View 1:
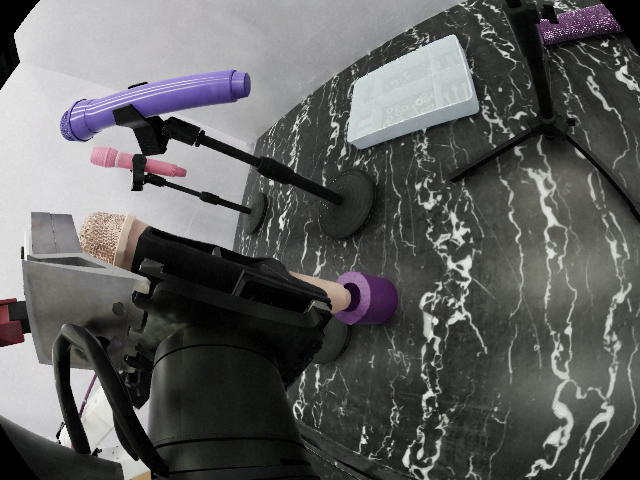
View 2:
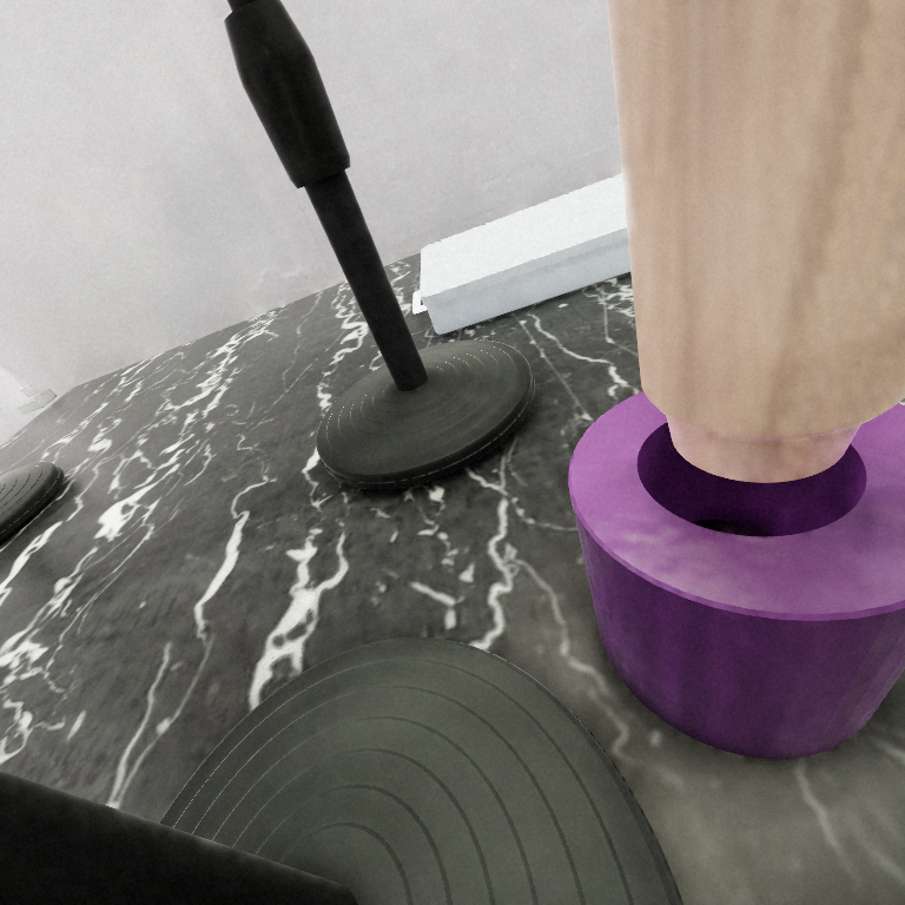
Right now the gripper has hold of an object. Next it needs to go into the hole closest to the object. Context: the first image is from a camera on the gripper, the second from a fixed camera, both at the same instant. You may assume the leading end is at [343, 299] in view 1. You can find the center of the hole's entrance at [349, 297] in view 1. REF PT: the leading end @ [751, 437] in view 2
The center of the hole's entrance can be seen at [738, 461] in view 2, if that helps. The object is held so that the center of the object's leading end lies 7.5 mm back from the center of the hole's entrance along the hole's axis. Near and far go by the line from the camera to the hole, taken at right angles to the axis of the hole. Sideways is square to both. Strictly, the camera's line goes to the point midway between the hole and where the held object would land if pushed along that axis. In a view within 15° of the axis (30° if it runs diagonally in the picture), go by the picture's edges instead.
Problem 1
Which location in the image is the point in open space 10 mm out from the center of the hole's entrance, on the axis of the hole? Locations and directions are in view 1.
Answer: [342, 296]
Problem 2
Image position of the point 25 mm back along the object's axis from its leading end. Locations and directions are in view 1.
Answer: [325, 296]
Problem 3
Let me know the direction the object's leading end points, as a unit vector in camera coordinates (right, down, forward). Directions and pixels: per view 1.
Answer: [0.74, 0.26, 0.61]
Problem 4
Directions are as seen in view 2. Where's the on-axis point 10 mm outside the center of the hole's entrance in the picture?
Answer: [744, 414]
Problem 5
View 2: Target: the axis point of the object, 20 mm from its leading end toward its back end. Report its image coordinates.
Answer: [765, 315]
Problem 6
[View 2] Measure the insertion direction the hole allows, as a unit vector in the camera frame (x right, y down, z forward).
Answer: [0.31, 0.75, 0.59]
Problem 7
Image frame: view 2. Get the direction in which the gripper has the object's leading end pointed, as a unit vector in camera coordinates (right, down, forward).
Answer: [0.31, 0.76, 0.58]
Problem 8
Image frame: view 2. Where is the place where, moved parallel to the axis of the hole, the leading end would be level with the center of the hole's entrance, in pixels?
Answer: [746, 472]
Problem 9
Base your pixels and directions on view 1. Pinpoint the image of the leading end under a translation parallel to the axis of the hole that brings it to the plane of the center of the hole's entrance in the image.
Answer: [348, 299]
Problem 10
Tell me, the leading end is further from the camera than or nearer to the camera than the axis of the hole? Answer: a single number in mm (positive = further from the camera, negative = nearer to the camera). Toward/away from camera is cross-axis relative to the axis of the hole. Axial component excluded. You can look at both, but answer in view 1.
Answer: 0
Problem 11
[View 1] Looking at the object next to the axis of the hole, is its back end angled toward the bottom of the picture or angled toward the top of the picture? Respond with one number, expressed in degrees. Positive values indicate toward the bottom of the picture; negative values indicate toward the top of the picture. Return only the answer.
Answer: -1
